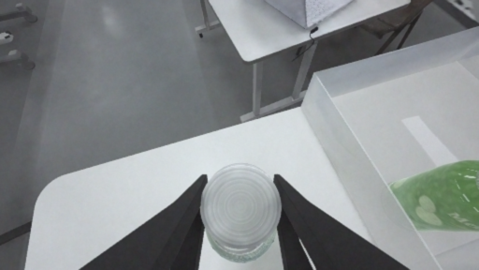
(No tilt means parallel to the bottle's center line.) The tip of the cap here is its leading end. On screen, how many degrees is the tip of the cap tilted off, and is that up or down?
22°, up
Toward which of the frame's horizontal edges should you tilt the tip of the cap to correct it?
Toward the bottom edge
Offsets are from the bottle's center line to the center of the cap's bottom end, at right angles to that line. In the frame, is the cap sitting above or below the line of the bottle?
Above
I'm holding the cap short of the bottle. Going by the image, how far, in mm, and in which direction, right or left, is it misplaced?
2.7 mm, right
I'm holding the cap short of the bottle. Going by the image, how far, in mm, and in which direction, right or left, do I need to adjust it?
2.7 mm, left
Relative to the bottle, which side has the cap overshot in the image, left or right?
Right
